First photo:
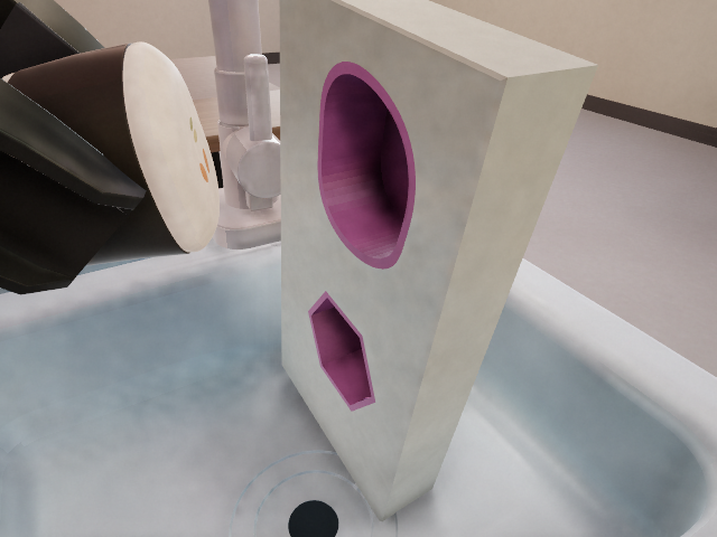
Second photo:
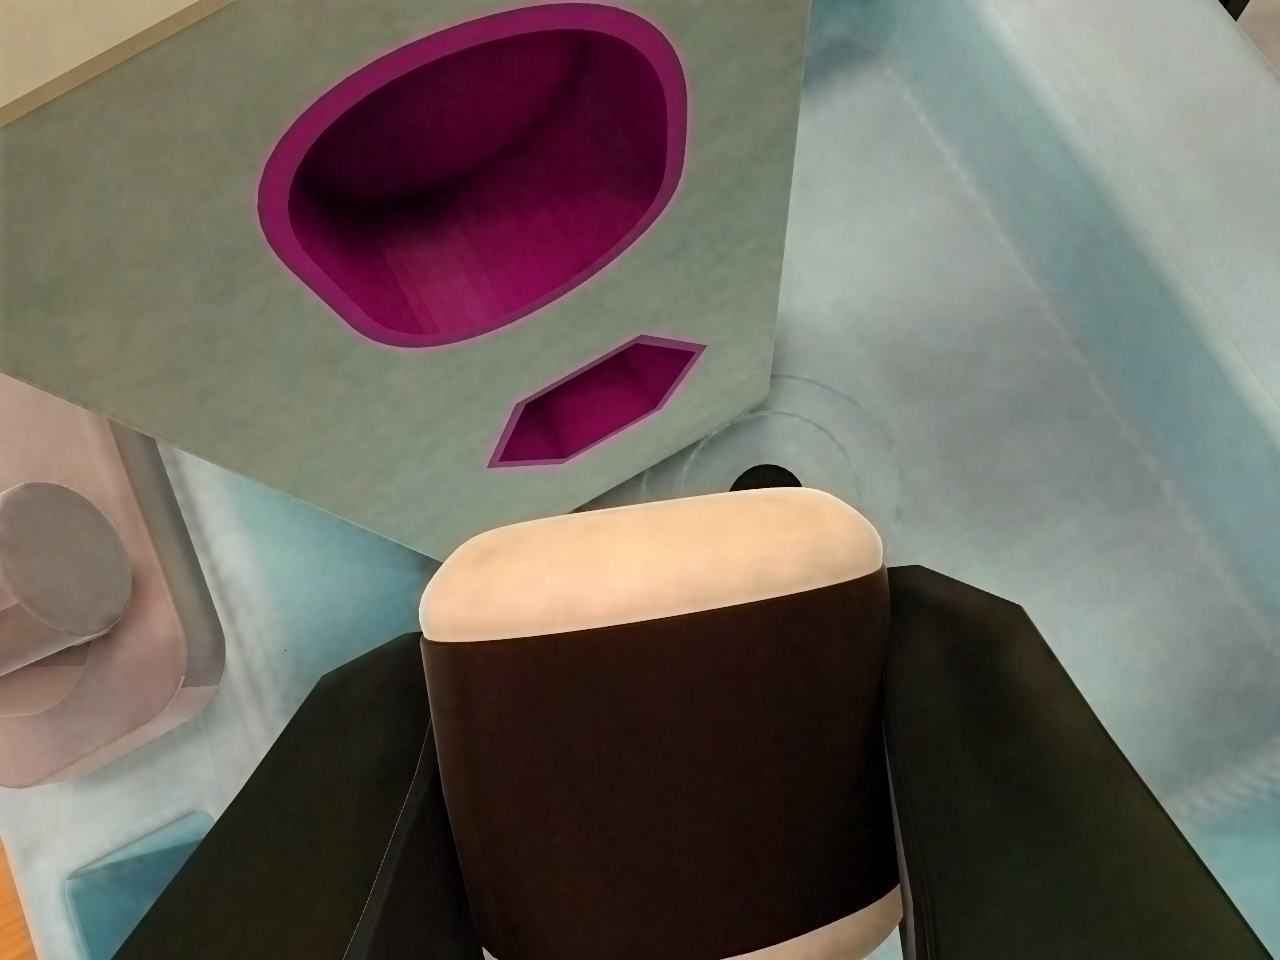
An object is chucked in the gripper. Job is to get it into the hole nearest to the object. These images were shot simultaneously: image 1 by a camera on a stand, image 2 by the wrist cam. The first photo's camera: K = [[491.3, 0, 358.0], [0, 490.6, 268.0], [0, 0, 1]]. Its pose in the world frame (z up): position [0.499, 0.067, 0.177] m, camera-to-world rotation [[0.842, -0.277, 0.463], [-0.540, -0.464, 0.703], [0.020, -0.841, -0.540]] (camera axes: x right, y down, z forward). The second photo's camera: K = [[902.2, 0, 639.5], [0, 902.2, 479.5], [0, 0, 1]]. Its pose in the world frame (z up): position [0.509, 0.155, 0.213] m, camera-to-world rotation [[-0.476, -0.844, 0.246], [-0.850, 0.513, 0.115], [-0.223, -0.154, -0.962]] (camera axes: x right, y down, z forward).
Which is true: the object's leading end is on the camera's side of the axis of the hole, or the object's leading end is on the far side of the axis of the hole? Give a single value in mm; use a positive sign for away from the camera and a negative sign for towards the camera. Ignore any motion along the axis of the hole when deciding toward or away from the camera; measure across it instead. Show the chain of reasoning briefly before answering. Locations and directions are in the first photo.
The first photo: leading end at (200, 148), hole at (358, 170)
The second photo: leading end at (638, 503), hole at (497, 203)
Let g be the gap along the axis, d the offset away from the first photo's camera, and s the offset downward in the first photo
s ≈ -11.2 mm
In the first photo it looks 30.0 mm out along the axis: 0.86 g + 0.51 d + 0.03 s = 30.0
In the second photo it looks -2.0 mm across the axis (right is positive): -0.88 d + 0.47 s = -2.0
Solving: g = 37.5 mm, d = -3.7 mm
Final answer: -3.7

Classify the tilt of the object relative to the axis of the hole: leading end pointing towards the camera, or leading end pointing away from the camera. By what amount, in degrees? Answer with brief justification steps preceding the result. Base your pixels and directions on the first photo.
If it were straight, the object would be seen about 76° from end-on
It's seen about 100° from end-on
Its rear end leans 100 - 76 = 24° away from the camera, so its leading end points towards the camera
Final answer: 24 degrees towards

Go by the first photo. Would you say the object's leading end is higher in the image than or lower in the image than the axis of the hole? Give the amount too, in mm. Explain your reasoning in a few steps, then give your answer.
Leading end at (200, 148), hole at (358, 170)
Gap along the axis ≈ 37.3 mm
Pushed straight in, it lands at (357, 122)
Its miss has a component of 47.5 px up in the image
Scale that way ≈ 4.25 px/mm
Offset = 47.5 / 4.25 = 11.2 mm
Final answer: 11.2 mm higher
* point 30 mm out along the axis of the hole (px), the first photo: (242, 196)
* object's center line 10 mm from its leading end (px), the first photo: (150, 157)
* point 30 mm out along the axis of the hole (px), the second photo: (637, 449)
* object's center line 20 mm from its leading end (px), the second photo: (674, 755)
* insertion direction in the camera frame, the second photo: [-0.48, -0.84, 0.25]
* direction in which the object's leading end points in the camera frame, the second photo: [-0.14, -0.99, 0.04]
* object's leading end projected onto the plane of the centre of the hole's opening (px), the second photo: (440, 149)

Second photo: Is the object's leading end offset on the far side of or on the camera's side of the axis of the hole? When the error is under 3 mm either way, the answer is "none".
camera's side
